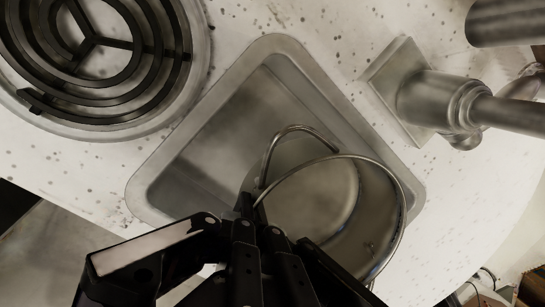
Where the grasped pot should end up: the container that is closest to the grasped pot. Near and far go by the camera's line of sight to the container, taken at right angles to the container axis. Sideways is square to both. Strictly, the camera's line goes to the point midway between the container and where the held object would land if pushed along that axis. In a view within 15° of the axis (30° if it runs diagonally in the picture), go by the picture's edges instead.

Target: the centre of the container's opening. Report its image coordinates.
[303, 200]

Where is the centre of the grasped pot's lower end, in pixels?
[300, 195]

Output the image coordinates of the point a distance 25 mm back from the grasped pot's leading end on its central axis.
[310, 211]

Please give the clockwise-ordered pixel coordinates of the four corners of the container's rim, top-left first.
[277, 45], [419, 201], [321, 303], [138, 198]

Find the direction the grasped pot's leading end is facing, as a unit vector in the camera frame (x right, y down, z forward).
[-0.28, -0.31, 0.91]

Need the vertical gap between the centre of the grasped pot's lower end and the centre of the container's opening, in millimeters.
1.5

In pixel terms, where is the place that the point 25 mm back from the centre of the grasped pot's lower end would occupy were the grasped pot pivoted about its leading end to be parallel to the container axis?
[310, 210]

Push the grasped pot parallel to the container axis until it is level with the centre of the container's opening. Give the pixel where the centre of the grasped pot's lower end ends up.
[299, 195]

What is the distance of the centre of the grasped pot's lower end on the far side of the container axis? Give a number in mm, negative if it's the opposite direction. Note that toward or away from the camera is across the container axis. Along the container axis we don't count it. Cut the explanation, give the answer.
-7.0

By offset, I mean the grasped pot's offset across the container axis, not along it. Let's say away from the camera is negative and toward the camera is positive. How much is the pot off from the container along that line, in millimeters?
+7.0 mm

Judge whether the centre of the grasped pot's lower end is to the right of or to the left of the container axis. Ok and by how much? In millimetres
0.3 mm left

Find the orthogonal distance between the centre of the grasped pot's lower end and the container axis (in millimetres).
7.0
